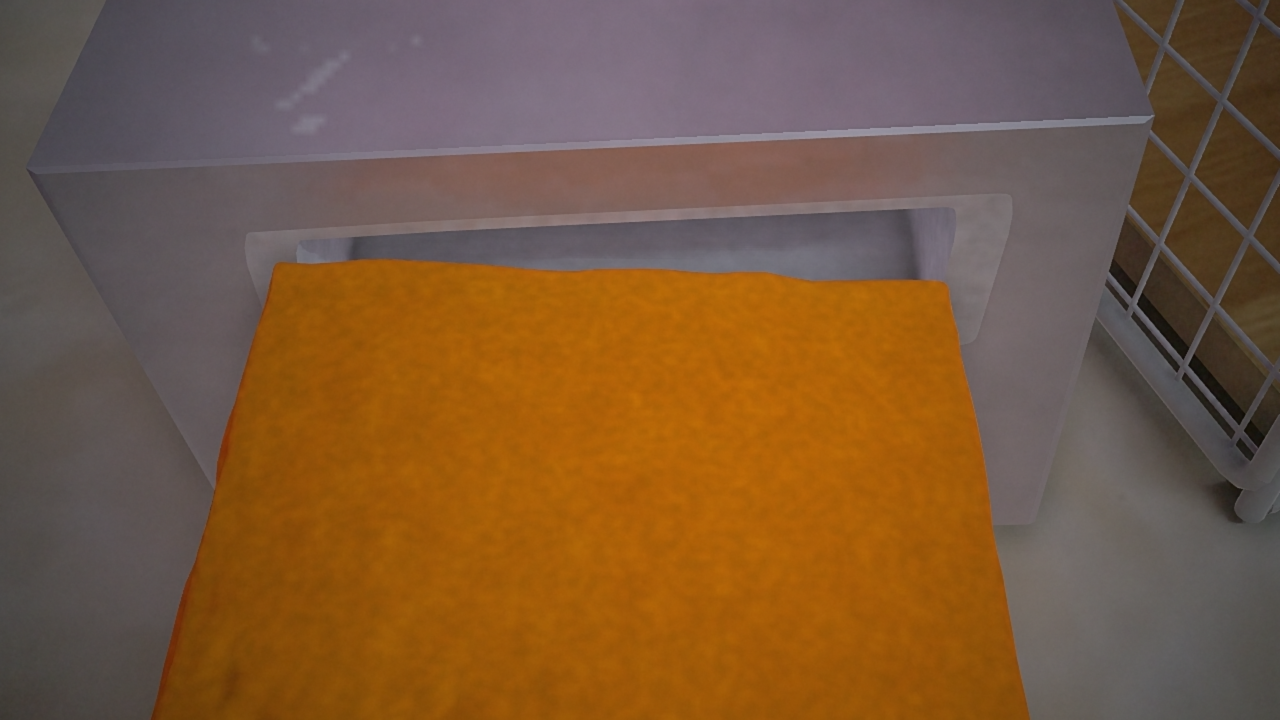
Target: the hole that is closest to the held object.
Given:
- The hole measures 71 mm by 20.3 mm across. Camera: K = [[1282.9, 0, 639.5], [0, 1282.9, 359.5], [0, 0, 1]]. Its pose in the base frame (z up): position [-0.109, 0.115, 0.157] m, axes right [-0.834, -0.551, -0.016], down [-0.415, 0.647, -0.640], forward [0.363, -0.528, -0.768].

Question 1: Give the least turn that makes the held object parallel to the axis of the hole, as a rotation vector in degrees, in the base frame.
[0, 0, 0]
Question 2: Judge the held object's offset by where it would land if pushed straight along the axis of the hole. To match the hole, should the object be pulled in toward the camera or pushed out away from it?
Pushed out
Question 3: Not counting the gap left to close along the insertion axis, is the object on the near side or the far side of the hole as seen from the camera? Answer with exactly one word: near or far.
near
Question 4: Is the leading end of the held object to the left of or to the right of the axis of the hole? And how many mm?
1.8 mm left
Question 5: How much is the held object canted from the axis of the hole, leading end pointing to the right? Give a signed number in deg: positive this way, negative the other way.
0
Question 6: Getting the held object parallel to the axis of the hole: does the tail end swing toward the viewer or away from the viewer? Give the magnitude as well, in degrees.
0°
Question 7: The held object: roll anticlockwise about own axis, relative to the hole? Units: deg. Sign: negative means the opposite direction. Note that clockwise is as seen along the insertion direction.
-7
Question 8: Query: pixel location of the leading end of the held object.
(601, 322)
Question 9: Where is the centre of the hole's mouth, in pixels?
(619, 288)
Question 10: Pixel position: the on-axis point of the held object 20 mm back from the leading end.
(592, 481)
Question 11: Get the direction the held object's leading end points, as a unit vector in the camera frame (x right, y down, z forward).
[0.02, -0.77, 0.64]
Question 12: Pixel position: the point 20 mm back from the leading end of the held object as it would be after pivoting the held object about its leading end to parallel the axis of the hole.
(593, 482)
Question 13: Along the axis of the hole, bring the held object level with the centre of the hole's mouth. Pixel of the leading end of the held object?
(604, 268)
